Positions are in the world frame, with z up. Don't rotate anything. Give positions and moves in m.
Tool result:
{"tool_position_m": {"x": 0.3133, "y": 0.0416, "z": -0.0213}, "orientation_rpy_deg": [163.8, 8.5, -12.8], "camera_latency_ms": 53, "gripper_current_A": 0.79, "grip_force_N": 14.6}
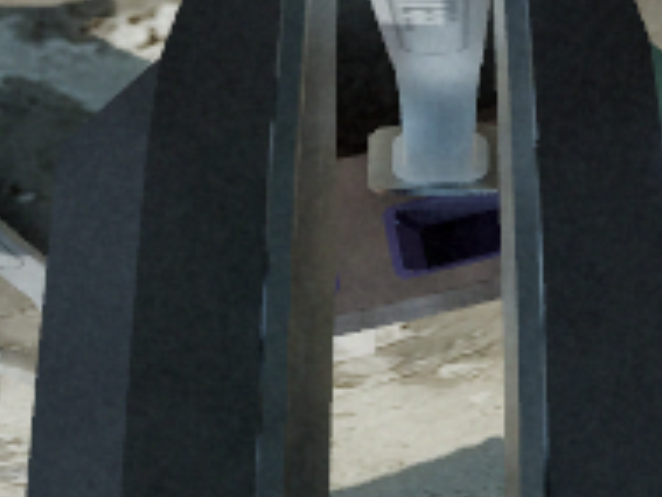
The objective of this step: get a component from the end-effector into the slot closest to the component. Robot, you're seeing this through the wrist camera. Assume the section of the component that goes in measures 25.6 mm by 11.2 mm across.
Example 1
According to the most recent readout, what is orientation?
[163.8, 8.5, -12.8]
